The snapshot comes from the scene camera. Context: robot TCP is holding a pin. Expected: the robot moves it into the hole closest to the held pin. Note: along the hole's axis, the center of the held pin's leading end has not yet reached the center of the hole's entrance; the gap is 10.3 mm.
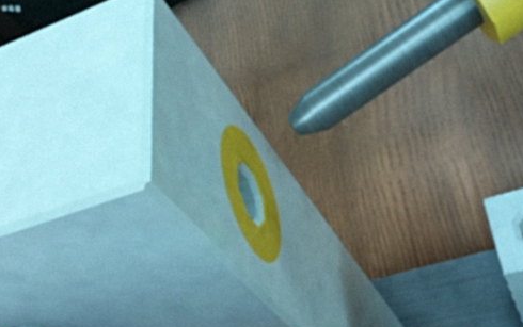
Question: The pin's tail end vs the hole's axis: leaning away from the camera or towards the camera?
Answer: Away
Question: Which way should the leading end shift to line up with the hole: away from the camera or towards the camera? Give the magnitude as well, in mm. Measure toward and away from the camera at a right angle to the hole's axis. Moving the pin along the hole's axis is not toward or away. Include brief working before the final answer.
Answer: Leading end at (293, 127), hole at (252, 193)
Gap along the axis ≈ 10.3 mm
Pushed straight in, it lands at (240, 145)
Its miss has a component of 4.2 px away from the camera
Scale that way ≈ 1.69 px/mm
Offset = 4.2 / 1.69 = 2.5 mm
So: Towards, 2.5 mm
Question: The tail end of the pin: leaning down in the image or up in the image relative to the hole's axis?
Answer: Up
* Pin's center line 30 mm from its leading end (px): (438, 26)
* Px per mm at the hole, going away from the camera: 1.7
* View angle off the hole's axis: 72°
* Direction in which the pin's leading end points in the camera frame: [-0.80, 0.55, 0.22]
